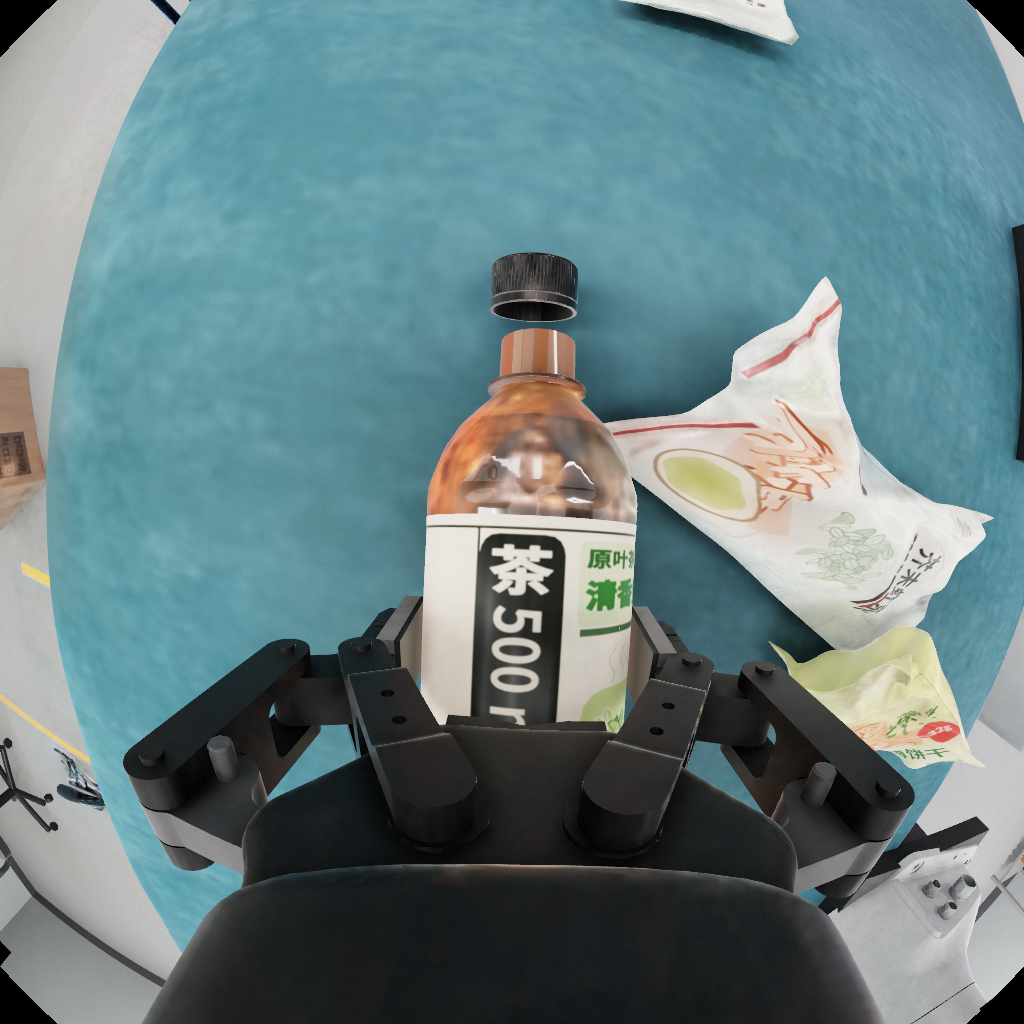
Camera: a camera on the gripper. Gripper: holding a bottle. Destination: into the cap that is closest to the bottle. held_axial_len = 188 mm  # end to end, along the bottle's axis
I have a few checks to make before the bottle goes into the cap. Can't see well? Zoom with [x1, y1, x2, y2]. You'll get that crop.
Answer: [370, 200, 760, 590]
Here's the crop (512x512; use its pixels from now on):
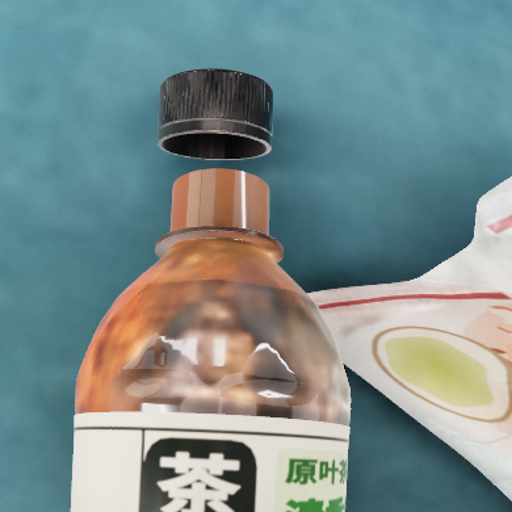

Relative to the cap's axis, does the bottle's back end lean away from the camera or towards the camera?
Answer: Towards

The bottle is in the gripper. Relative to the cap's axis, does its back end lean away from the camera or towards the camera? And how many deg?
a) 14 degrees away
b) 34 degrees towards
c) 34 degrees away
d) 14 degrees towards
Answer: d

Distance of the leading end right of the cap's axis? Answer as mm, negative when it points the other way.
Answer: +2.2

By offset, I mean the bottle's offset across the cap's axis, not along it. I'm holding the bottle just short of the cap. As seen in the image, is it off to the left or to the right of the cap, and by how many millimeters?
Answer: To the right, 2.2 mm

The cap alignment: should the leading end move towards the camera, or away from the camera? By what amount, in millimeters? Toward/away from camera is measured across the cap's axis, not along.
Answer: 0.5 mm towards

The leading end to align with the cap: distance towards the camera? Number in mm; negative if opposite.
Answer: +0.5
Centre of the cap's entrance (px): (214, 147)
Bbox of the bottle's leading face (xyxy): [172, 168, 269, 208]
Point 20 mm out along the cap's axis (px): (211, 221)
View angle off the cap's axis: 75 degrees
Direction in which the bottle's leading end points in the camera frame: [0.05, -1.00, 0.07]
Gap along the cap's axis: 11.4 mm
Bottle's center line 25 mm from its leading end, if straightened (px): (217, 284)
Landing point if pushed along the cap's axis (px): (222, 147)
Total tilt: 14 degrees
